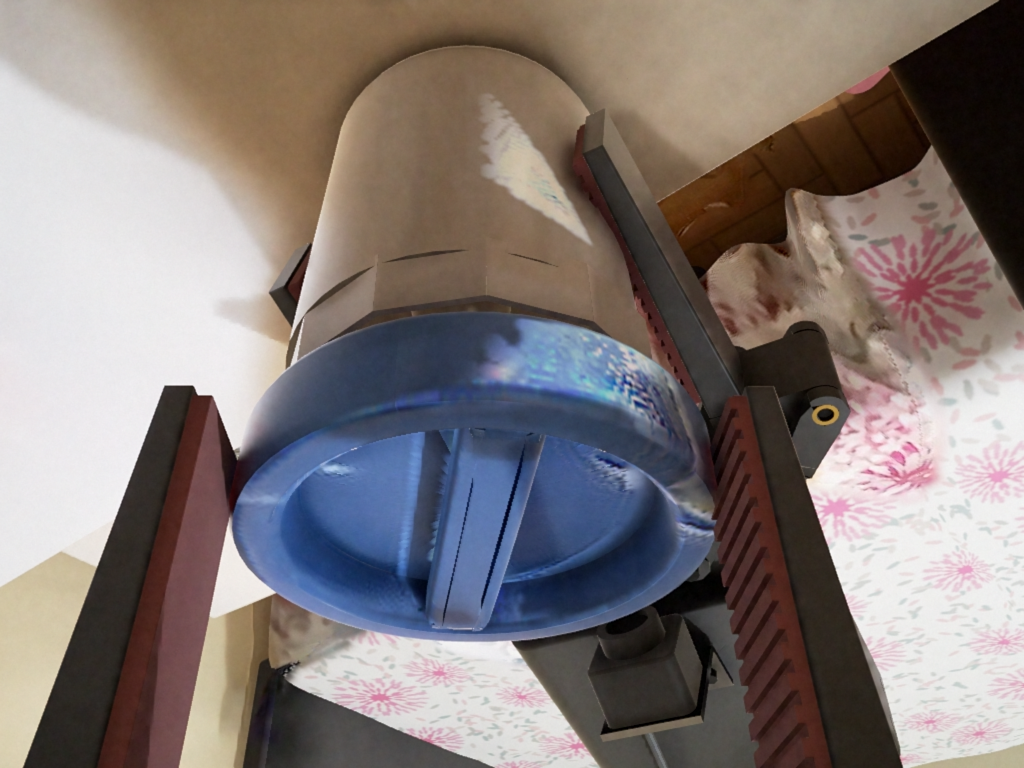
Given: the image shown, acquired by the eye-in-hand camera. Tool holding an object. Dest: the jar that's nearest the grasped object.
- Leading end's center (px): (478, 466)
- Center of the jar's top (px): (472, 432)
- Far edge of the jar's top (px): (472, 531)
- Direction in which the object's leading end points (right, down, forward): [-0.02, -0.78, 0.63]
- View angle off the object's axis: 56°
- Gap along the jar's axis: 12.2 mm
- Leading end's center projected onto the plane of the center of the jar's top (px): (478, 416)

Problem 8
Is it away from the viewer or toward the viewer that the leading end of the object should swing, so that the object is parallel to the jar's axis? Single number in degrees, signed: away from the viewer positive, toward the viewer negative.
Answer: 1

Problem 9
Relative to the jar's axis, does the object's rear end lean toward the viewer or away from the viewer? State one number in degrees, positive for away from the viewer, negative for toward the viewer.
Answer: 1

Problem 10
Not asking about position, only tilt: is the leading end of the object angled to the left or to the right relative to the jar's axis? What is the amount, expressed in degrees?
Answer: 0°

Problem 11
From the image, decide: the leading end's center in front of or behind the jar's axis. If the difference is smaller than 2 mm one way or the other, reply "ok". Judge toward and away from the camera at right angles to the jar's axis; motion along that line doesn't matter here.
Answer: In front

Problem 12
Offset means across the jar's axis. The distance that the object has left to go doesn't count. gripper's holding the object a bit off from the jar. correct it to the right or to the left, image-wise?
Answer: to the left
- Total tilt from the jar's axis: 1°
